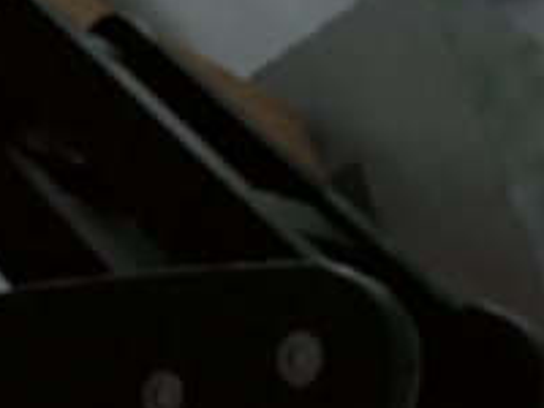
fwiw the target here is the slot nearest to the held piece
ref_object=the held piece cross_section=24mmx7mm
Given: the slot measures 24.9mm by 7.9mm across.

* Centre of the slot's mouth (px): [360, 256]
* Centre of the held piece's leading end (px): [305, 188]
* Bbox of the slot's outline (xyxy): [309, 156, 416, 361]
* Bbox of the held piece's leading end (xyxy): [254, 102, 360, 280]
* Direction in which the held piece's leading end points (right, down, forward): [0.67, 0.32, 0.67]
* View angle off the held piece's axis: 40°
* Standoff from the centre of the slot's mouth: 1.2 mm
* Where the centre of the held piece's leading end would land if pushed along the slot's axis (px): [310, 191]

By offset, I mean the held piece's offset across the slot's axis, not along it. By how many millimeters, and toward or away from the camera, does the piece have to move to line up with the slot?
11.7 mm toward the camera.

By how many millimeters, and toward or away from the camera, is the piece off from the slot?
11.7 mm away from the camera.

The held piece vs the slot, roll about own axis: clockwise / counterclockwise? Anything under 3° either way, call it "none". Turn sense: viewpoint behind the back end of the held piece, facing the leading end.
Counterclockwise
